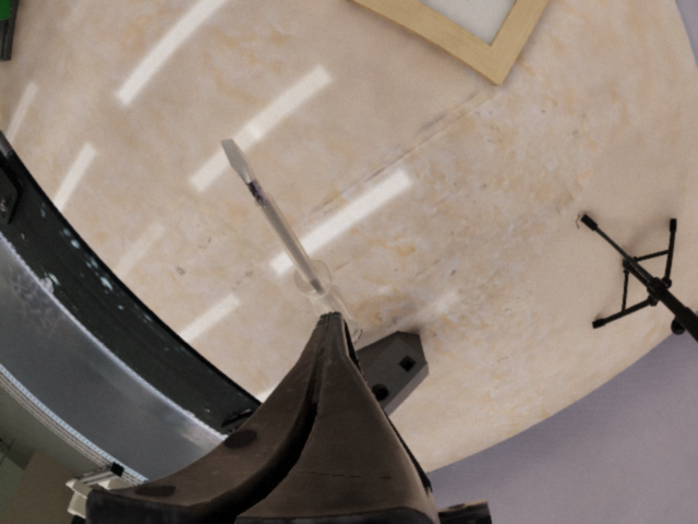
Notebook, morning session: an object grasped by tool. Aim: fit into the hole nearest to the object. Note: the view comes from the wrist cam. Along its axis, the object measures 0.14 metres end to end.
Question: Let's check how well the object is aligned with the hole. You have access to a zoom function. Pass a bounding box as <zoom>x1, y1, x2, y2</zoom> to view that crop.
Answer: <zoom>290, 280, 450, 440</zoom>
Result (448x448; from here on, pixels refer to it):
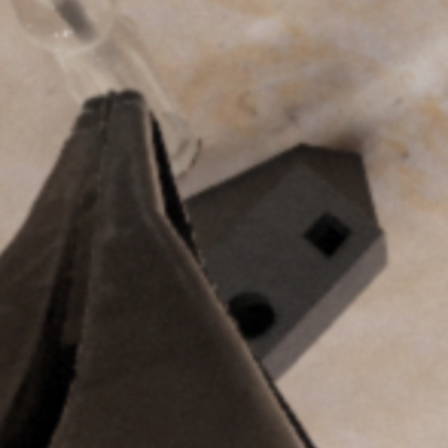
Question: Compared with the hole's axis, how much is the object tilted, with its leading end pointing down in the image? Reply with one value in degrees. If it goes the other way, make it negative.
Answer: -5
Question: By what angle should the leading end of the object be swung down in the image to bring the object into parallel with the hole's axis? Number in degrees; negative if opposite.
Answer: 5
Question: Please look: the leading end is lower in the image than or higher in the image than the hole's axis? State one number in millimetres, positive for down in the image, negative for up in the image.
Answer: -6
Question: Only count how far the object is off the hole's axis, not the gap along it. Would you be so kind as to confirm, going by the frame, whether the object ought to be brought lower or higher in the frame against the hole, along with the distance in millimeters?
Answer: Lower, 6 mm
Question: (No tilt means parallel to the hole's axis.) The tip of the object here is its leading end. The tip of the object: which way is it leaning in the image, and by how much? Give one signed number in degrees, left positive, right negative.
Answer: 2°
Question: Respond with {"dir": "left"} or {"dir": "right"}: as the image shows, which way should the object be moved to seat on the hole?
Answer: {"dir": "left"}
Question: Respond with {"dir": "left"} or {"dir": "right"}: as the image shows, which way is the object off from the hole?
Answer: {"dir": "right"}
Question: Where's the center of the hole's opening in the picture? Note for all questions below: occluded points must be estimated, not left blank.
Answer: (250, 315)
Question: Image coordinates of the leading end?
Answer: (167, 153)
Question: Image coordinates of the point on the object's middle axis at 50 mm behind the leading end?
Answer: (104, 59)
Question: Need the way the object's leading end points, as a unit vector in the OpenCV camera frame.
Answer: [0.19, 0.47, 0.86]
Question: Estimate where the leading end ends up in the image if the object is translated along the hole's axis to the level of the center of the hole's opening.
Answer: (258, 295)
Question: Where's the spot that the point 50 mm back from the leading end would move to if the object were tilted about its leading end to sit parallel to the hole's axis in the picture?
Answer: (91, 33)
